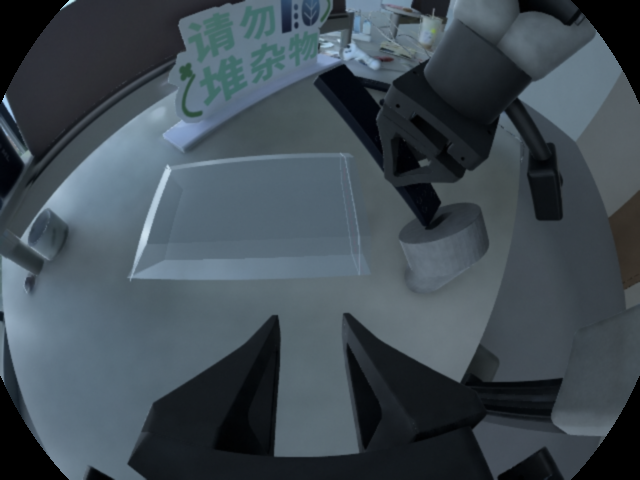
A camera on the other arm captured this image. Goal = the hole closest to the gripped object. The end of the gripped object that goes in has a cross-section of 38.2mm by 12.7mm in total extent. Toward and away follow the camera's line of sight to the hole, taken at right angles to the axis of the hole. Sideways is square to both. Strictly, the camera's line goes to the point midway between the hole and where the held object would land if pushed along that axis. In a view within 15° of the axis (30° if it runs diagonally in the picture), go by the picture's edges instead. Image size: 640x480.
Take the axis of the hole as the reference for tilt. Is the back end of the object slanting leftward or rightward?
It slants leftward.
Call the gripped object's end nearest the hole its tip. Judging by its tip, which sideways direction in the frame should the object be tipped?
Left
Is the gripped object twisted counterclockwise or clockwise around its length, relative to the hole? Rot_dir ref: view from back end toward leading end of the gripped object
Counterclockwise
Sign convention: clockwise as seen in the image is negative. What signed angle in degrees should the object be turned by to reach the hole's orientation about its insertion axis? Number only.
-6
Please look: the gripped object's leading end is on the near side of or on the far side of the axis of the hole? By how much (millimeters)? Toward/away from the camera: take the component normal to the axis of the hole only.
Hard to tell from this view: probably between 1.0 mm to the far side and 15.0 mm to the far side. I'd look again from closer, or from another side.
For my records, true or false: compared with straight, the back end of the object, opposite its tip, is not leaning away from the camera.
True
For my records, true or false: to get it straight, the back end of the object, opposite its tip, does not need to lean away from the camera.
False
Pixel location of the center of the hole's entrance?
(438, 220)
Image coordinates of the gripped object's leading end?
(432, 214)
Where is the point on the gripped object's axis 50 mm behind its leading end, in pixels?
(407, 175)
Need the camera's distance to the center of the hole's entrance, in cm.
25.1 cm
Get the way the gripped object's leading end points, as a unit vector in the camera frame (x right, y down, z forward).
[0.64, 0.71, 0.30]
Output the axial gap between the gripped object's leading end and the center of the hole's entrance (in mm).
6.4 mm
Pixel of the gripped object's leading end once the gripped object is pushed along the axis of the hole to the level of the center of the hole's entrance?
(434, 220)
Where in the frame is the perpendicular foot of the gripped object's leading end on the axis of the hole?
(436, 214)
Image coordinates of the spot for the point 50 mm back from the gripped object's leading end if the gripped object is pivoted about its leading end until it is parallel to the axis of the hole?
(413, 169)
